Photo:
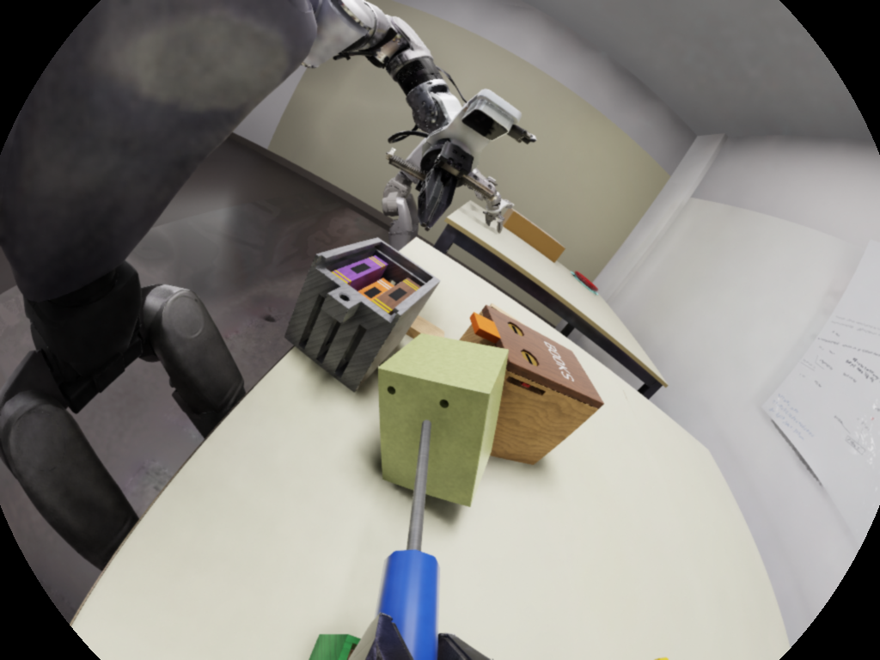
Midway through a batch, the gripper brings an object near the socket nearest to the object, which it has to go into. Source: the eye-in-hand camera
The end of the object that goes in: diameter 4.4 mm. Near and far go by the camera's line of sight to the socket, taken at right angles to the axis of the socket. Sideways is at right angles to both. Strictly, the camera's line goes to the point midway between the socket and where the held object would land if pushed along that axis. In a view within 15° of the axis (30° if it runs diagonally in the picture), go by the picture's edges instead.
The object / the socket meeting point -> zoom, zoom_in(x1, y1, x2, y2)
zoom_in(380, 380, 480, 480)
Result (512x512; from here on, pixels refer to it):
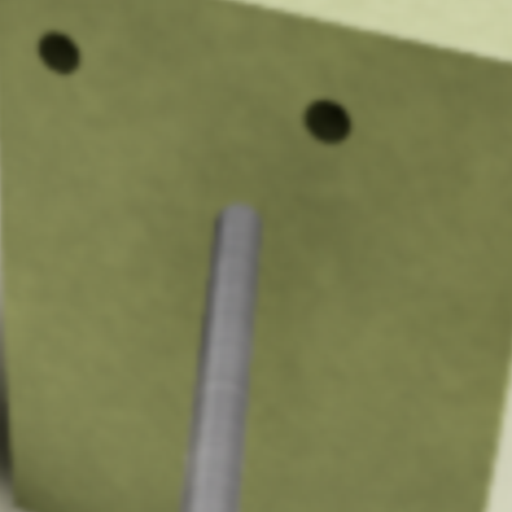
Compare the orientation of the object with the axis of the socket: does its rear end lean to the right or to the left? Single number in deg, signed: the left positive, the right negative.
-15.7
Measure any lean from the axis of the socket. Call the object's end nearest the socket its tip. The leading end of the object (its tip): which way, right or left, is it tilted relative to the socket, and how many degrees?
Left, 15.7°
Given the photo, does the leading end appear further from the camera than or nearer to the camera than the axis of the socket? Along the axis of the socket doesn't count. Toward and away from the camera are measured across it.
Further
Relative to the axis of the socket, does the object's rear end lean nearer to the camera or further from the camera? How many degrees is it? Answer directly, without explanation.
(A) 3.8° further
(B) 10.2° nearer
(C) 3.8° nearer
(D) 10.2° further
B
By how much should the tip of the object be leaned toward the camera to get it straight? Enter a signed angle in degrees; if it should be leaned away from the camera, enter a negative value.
10.2°
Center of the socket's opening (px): x=327, y=121
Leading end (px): x=239, y=213
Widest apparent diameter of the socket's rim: 50 px
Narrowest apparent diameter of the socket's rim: 40 px
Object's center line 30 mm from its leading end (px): x=218, y=420
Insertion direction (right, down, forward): [0.34, -0.30, 0.89]
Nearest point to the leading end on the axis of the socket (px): x=270, y=205
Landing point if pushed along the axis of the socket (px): x=298, y=130
